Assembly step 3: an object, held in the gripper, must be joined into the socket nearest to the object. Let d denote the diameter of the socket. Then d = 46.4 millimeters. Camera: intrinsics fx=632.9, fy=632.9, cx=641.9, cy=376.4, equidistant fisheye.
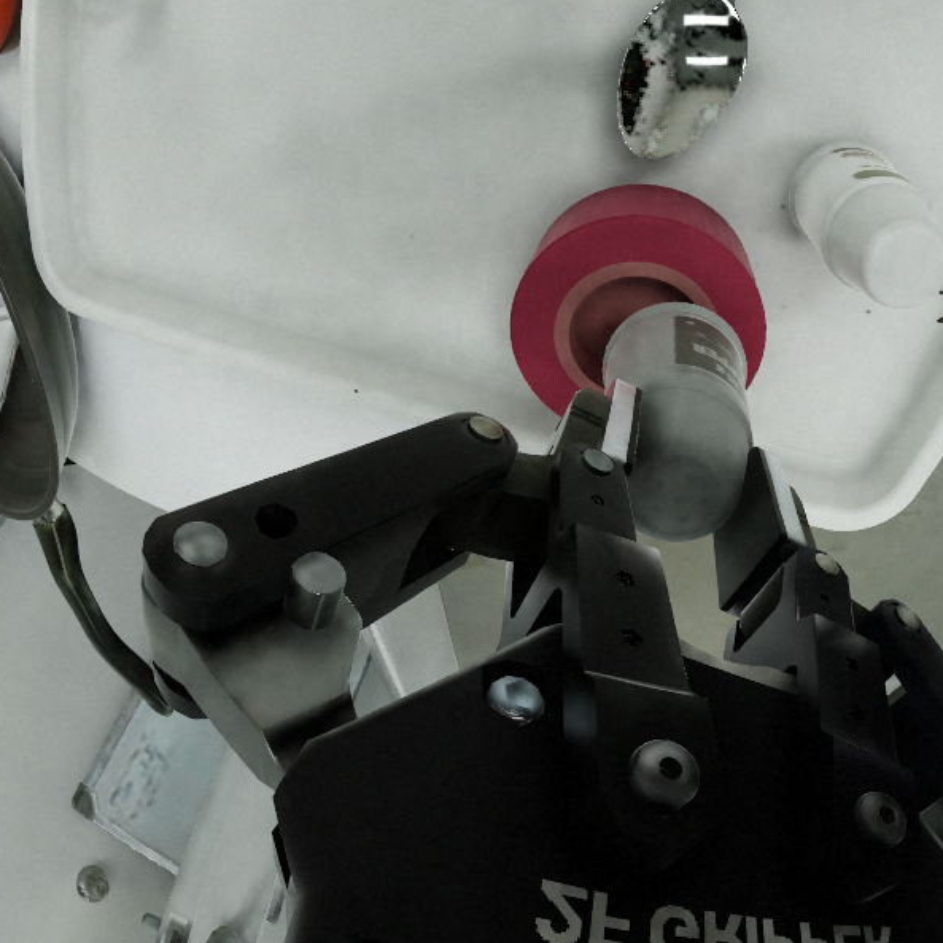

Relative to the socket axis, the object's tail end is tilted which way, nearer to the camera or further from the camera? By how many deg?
nearer, 10°
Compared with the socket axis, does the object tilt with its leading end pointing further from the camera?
yes
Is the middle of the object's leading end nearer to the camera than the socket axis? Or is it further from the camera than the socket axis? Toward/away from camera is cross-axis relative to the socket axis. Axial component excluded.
further
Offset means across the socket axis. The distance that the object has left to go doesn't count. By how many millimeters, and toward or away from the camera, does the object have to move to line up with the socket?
1.4 mm toward the camera.
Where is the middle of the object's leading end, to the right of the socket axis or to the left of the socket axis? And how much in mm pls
right, 12.4 mm
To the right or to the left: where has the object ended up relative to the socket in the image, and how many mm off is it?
To the right, 12.4 mm
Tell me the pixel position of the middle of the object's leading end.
(674, 370)
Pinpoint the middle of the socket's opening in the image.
(637, 339)
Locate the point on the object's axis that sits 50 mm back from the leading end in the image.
(675, 446)
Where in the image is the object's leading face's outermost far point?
(672, 434)
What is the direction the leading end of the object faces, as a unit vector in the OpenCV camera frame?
[0.04, -0.38, 0.93]
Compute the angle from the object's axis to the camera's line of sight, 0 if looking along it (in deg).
22°
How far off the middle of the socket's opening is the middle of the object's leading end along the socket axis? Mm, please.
16.5 mm
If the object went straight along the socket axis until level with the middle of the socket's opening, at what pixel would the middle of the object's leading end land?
(674, 344)
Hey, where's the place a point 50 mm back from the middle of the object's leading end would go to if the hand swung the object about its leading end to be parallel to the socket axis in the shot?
(677, 475)
